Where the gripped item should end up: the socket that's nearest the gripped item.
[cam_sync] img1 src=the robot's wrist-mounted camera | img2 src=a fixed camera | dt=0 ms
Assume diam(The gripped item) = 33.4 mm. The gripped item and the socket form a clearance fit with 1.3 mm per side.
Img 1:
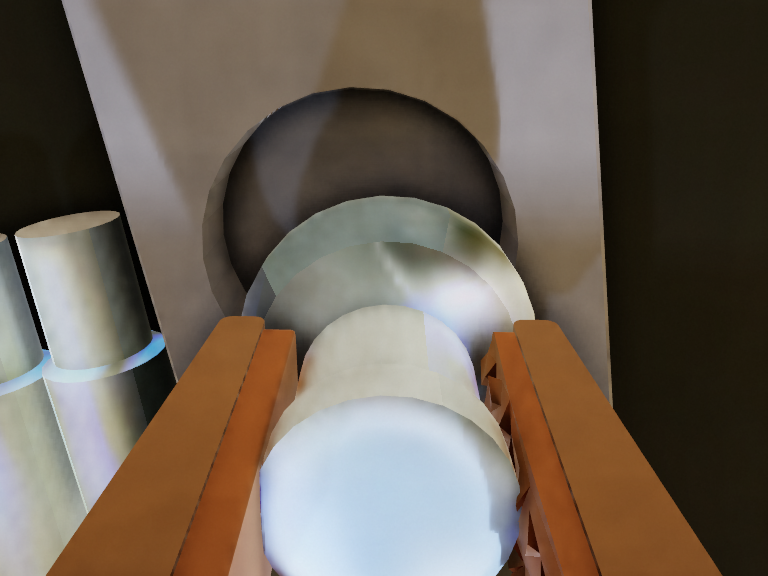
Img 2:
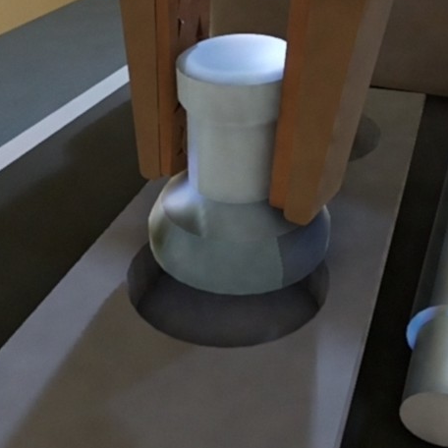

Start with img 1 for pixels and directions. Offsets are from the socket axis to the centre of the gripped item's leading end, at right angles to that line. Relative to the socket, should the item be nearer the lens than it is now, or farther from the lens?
Nearer
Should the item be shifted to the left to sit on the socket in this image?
Yes
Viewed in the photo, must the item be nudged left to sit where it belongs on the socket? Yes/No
Yes
